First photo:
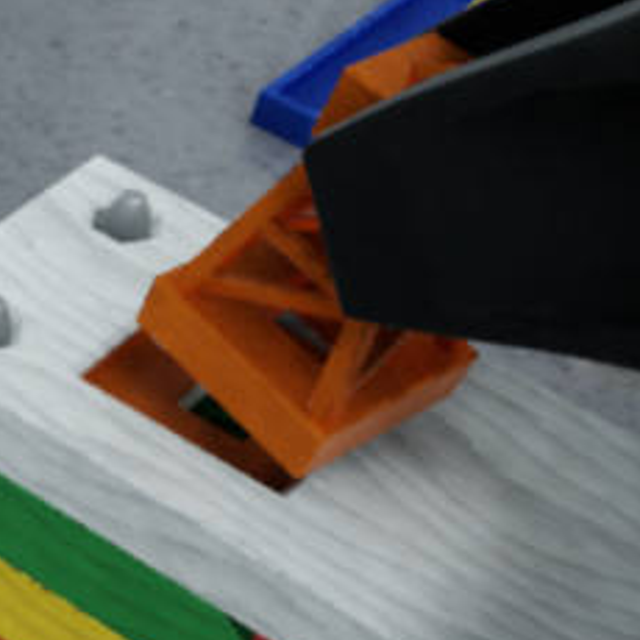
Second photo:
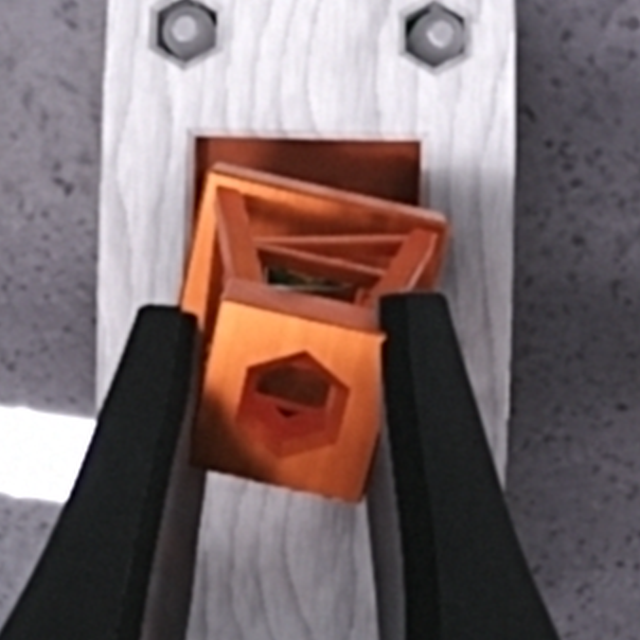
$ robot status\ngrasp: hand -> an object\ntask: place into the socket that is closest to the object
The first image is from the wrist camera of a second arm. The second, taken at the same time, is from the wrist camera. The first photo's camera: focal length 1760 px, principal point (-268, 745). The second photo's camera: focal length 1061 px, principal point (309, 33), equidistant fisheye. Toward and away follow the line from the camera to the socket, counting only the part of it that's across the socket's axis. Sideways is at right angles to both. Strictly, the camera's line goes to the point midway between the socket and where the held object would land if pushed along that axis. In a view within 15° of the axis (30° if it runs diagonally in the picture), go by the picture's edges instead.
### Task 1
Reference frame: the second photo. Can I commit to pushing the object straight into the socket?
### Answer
No. Swing the object's tail end 8° up in the image, pivoting on its leading end. Twist it 12° counterclockwise, as seen from its tail end. Shift the object 6 mm up in the image. Then slide it straight in.
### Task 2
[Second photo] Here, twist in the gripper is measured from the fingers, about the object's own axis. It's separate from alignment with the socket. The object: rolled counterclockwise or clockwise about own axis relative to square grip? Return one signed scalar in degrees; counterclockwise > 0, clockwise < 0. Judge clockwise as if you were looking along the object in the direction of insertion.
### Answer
-12
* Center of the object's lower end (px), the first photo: (291, 360)
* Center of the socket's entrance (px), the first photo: (240, 373)
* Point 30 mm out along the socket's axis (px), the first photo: (315, 174)
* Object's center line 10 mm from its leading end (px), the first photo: (325, 303)
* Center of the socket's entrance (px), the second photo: (305, 252)
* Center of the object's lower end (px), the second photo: (303, 299)
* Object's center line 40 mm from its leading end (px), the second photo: (292, 402)
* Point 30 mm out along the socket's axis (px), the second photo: (305, 270)
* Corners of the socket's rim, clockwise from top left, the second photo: (189, 130), (427, 136), (422, 371), (184, 365)
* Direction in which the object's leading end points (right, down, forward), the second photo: [0.02, 0.01, 1.00]
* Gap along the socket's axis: 6 mm
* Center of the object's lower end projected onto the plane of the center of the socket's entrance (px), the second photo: (303, 295)
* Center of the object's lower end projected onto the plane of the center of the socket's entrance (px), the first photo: (277, 395)
